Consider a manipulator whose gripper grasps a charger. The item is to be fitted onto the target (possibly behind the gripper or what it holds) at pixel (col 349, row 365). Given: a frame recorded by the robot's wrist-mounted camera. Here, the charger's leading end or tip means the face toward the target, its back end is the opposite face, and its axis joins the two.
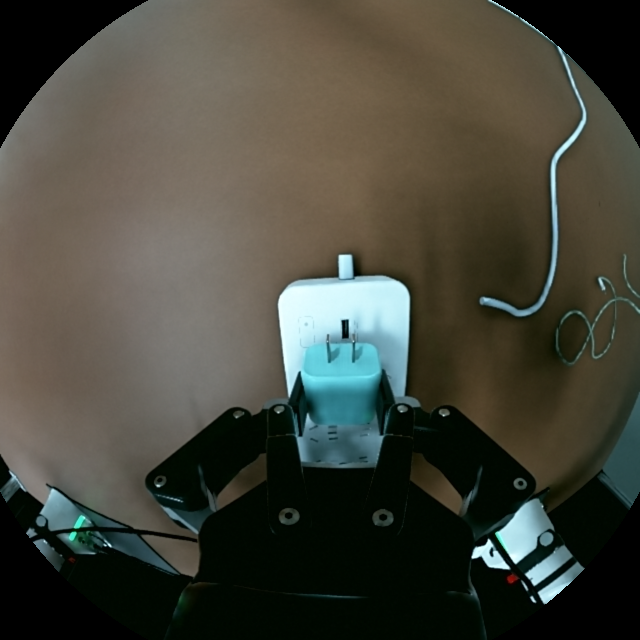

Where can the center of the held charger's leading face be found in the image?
(341, 368)
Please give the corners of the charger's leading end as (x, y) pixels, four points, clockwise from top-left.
(311, 342), (371, 341), (367, 389), (317, 390)
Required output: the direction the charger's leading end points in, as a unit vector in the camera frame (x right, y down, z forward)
[0.06, -0.55, 0.83]
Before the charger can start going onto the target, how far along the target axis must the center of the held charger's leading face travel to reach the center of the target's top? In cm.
1.2 cm
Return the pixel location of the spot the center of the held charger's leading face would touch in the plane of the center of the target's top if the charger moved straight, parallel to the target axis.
(339, 361)
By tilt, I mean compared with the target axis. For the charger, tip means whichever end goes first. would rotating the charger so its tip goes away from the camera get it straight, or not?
yes
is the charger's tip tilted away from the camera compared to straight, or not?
no
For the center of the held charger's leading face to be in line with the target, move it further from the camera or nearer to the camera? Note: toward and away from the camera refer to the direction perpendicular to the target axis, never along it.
Further
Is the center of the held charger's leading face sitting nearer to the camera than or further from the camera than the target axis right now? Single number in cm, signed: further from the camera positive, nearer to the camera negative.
-0.5
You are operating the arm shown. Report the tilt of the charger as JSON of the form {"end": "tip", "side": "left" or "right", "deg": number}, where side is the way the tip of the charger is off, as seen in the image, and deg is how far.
{"end": "tip", "side": "right", "deg": 12}
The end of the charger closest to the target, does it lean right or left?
It leans right.
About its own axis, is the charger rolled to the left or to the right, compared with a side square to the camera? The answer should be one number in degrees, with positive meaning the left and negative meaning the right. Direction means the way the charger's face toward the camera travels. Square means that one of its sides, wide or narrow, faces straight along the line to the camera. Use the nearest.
1
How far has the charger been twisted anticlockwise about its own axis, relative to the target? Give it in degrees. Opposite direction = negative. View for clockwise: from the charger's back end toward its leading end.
0
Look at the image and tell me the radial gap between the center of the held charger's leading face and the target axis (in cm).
0.7 cm
